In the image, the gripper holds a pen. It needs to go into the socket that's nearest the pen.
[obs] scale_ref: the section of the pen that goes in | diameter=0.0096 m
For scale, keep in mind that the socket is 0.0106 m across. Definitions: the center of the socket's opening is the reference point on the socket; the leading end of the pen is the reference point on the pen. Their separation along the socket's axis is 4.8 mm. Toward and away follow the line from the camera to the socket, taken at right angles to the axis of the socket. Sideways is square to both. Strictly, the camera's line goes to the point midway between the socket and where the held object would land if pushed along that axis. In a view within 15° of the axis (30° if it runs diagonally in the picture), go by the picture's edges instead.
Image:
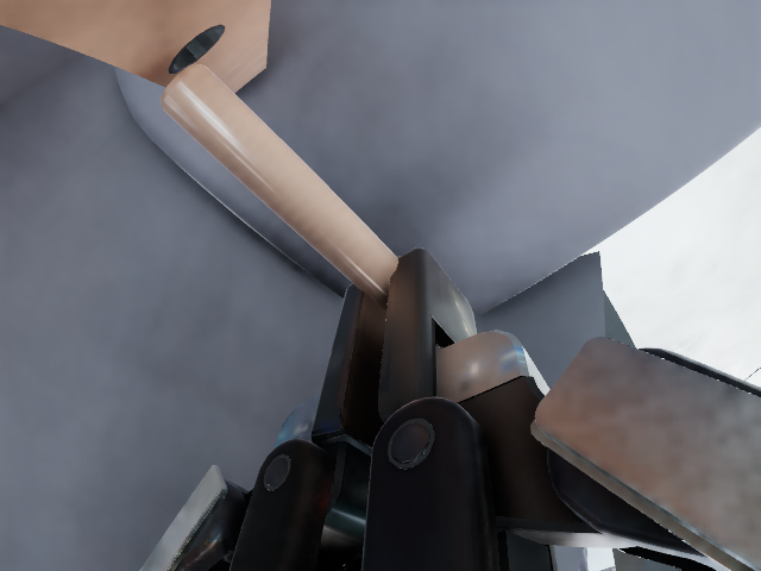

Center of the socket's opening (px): (196, 49)
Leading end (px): (178, 82)
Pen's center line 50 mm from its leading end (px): (377, 272)
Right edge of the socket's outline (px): (220, 30)
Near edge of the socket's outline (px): (192, 41)
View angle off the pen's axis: 75 degrees
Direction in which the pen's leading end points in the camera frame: [-0.62, -0.58, -0.53]
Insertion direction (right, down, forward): [-0.56, -0.65, -0.51]
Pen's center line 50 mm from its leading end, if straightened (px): (363, 289)
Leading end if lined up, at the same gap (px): (212, 67)
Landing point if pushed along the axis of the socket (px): (161, 62)
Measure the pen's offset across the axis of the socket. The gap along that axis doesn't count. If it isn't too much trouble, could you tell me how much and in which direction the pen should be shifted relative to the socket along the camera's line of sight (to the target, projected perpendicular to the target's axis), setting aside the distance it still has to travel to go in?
7.9 mm away from the camera
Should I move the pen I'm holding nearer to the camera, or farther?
I should move it farther.
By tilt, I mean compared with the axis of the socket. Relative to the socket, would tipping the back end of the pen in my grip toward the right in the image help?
No
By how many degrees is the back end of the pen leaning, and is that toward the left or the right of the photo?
5°, toward the right.
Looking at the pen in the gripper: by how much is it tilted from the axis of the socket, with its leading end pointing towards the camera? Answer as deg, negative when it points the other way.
1
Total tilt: 5 degrees
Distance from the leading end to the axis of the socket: 9.9 mm
